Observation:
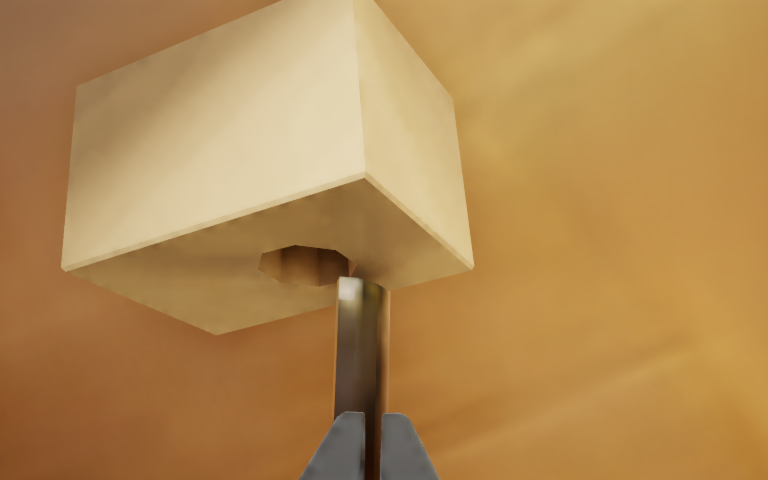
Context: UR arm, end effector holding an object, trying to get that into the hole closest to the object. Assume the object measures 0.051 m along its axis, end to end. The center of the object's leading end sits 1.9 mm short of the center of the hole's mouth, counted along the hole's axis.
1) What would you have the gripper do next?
Swing the object's tail end 5° to the right and 7° nearer to the camera, pivoting on its leading end. Move the object 8 mm to the left and 2 mm nearer to the camera. Then guide it straight in.
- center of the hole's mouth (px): (307, 266)
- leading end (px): (363, 282)
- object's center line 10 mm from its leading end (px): (361, 353)
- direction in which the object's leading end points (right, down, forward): [0.02, -0.95, 0.32]
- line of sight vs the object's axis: 74°
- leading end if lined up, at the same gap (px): (308, 279)
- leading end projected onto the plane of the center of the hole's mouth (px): (363, 269)
